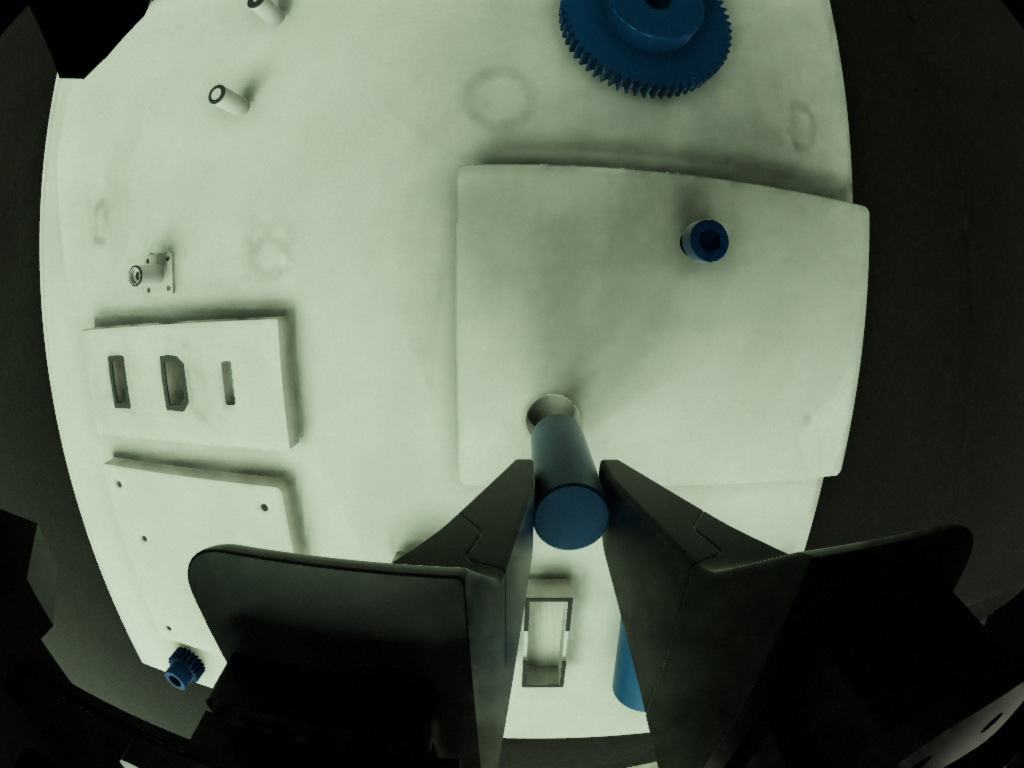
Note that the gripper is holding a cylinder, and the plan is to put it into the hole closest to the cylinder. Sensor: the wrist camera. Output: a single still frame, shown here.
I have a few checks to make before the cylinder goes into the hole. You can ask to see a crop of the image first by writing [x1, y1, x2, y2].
[420, 350, 640, 570]
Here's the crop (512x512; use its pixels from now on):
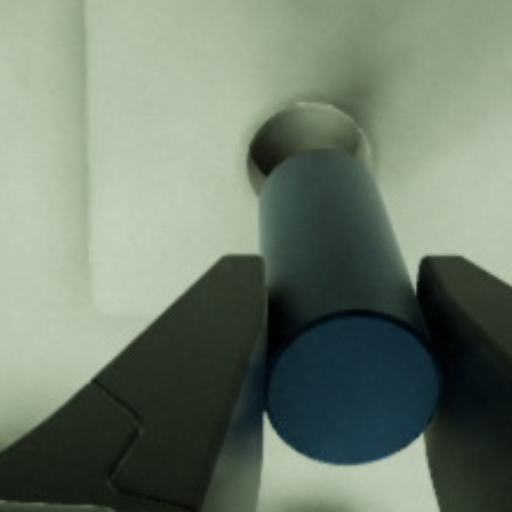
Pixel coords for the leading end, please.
(319, 206)
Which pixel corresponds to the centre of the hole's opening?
(309, 163)
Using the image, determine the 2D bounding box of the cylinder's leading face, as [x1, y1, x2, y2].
[258, 147, 380, 263]
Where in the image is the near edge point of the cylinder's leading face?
(307, 148)
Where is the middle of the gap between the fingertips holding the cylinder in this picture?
(331, 304)
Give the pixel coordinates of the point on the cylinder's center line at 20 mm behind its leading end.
(330, 266)
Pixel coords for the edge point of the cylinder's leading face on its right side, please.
(380, 194)
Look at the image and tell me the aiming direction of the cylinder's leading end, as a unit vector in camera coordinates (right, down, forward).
[0.03, -0.22, 0.97]
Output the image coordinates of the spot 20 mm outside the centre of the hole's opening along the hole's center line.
(318, 211)
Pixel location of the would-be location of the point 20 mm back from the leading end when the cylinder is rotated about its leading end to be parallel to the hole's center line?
(331, 266)
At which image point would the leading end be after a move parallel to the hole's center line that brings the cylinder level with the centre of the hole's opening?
(313, 174)
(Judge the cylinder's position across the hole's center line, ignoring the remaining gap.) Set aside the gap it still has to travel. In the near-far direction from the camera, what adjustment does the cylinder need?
Move it nearer the camera.
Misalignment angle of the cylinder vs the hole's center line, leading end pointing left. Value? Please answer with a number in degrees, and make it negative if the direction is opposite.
0
